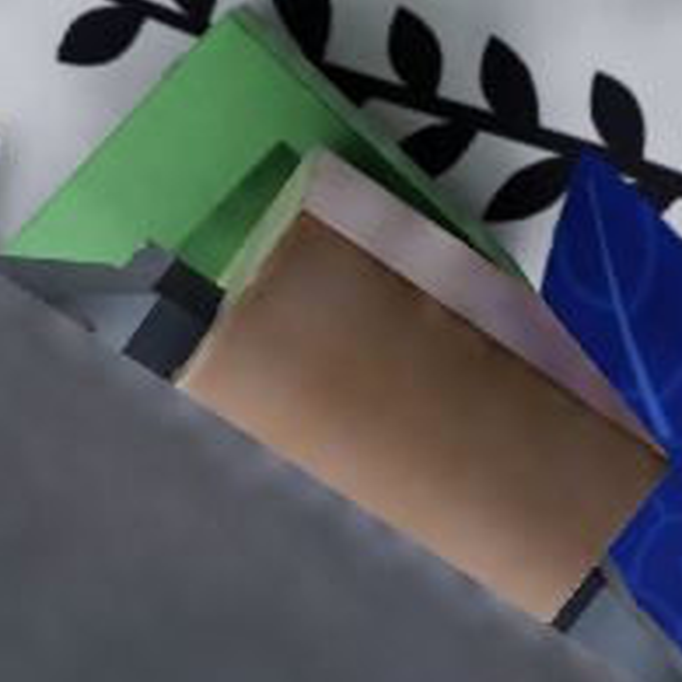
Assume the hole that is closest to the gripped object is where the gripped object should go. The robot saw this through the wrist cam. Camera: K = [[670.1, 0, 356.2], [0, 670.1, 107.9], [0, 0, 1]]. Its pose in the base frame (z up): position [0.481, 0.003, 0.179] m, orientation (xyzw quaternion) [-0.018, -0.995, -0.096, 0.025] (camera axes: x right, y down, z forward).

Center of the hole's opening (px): [287, 332]
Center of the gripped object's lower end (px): [349, 330]
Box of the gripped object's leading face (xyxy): [157, 140, 541, 510]
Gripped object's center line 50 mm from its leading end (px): [356, 483]
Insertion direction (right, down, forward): [-0.05, -0.19, 0.98]
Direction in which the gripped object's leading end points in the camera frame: [-0.03, -0.10, 1.00]
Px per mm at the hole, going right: 4.5
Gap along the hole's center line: 7 mm
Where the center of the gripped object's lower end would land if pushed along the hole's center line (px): [348, 314]
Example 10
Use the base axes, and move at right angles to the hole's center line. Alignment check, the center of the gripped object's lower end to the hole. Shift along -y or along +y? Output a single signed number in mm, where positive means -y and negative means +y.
-3
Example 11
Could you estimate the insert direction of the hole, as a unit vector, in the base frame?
[0.00, 0.00, -1.00]
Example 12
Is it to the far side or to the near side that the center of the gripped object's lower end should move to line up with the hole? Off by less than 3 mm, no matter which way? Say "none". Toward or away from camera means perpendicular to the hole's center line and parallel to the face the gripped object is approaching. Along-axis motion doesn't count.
Far side
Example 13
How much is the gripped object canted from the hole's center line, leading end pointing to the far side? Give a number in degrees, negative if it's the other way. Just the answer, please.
5
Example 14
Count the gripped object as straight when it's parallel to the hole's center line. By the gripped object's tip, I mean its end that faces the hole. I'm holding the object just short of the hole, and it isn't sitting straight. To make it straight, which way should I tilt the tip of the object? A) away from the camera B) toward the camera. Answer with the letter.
B
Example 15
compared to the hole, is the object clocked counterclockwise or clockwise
counterclockwise
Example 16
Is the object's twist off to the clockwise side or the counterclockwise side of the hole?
counterclockwise
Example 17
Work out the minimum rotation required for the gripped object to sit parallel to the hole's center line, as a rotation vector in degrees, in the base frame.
[-6, -1, 0]
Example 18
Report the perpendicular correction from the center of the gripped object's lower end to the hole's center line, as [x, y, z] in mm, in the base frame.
[13.8, 3.4, 0.0]
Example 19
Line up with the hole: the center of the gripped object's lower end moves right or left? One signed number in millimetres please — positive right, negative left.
-14
